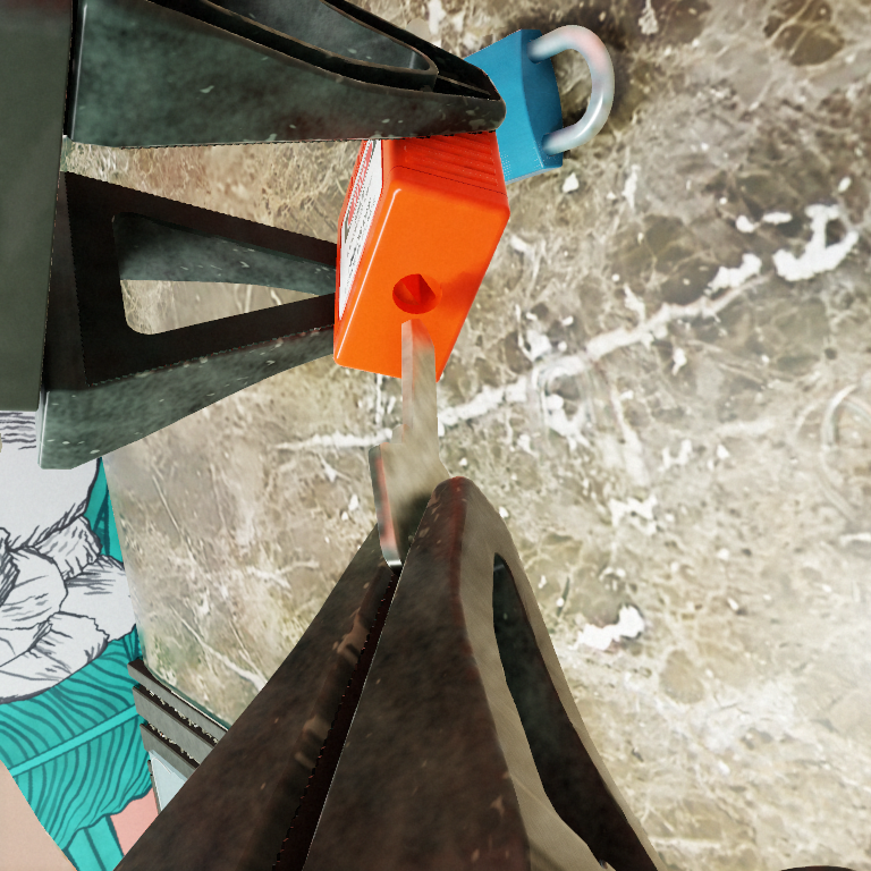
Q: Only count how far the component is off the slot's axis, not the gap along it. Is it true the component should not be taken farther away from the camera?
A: Yes
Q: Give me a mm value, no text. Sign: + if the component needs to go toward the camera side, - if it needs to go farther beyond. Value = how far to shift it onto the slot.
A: 3
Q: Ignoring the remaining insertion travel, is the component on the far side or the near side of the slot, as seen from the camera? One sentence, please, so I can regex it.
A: It is on the far side.
